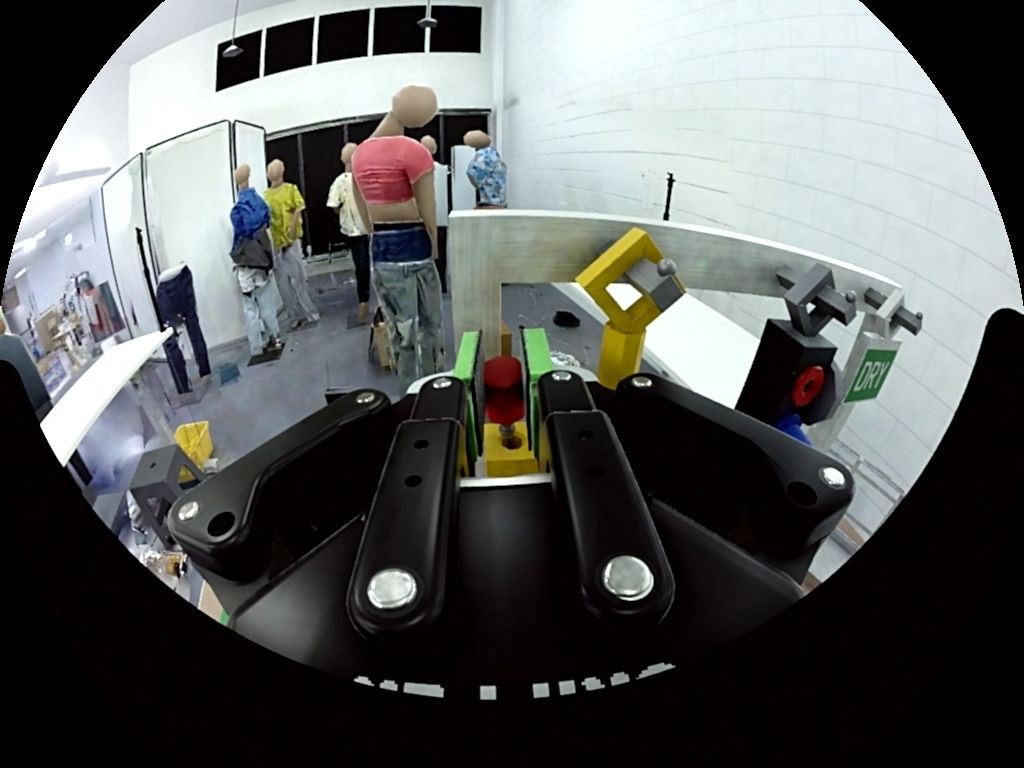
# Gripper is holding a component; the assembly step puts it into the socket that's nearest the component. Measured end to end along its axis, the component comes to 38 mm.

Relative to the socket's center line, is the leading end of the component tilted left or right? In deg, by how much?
Right, 3°
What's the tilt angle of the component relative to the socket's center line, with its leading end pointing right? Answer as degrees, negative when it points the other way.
+3
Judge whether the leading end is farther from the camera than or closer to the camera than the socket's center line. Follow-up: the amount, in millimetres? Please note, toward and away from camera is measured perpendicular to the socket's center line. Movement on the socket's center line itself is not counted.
Closer, 0.4 mm
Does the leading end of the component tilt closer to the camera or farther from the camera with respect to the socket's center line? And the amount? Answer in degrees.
Farther, 11°
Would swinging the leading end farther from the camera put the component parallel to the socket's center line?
No
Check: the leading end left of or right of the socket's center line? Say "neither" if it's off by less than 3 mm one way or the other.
neither
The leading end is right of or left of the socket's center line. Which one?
Left
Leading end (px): [507, 435]
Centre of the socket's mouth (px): [512, 439]
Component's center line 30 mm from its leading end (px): [503, 386]
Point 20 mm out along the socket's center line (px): [513, 403]
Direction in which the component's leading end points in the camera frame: [0.05, 0.71, 0.71]
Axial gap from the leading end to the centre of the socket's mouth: 2.8 mm
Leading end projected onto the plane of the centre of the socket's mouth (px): [507, 440]
